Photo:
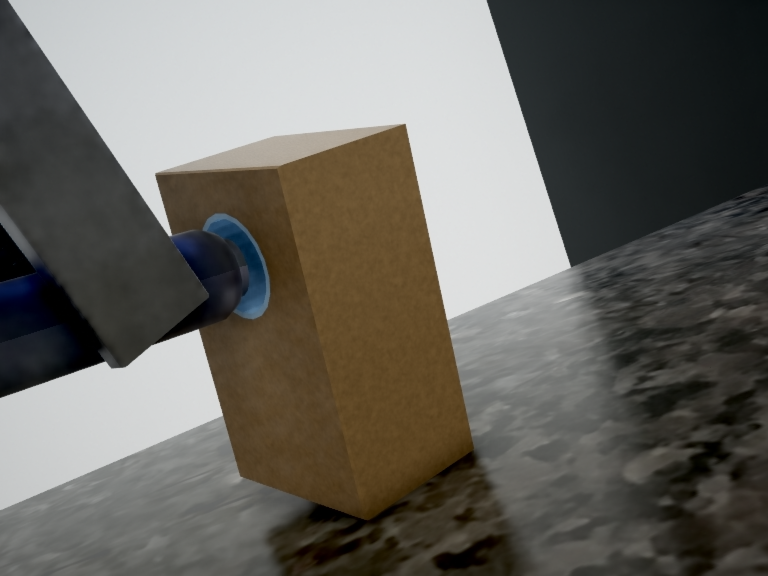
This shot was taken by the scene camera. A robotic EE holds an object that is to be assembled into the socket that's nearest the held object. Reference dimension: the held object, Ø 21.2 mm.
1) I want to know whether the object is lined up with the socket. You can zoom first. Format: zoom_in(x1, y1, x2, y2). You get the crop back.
zoom_in(0, 120, 360, 480)
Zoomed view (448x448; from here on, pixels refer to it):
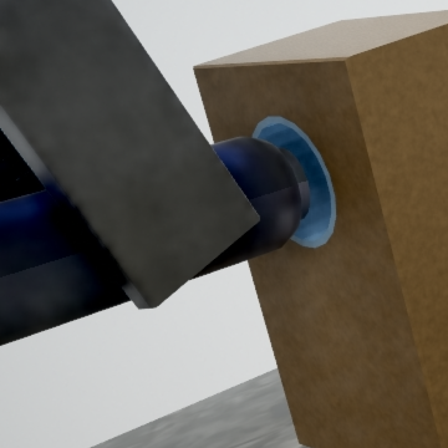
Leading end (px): (288,184)
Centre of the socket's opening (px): (291,182)
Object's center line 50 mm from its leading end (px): (23,266)
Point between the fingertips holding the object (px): (156,265)
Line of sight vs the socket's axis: 59 degrees
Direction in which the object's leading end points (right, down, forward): [0.74, -0.27, 0.62]
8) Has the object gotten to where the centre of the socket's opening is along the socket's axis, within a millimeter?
Yes
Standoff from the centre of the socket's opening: 1 mm
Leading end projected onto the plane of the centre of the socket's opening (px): (290,183)
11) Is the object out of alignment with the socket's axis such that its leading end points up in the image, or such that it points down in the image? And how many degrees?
Down, 4 degrees
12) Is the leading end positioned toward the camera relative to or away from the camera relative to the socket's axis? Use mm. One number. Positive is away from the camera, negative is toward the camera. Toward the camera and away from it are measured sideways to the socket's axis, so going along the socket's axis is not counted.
1
